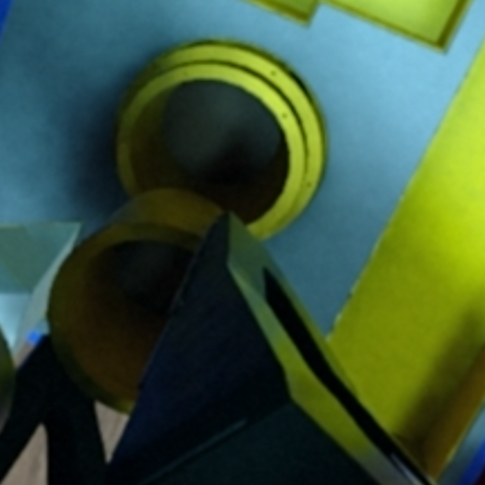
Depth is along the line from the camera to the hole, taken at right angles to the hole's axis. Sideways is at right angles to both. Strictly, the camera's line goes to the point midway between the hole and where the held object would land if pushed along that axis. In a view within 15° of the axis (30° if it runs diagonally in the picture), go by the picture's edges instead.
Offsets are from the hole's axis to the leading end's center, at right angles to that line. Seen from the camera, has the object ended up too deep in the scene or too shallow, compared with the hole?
Too deep
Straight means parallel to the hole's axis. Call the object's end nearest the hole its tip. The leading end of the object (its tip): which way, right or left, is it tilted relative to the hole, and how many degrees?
Left, 2°
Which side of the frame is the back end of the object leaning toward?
Right
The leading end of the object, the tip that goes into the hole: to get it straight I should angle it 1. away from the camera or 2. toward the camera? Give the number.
2
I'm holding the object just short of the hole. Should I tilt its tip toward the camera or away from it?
Toward the camera.
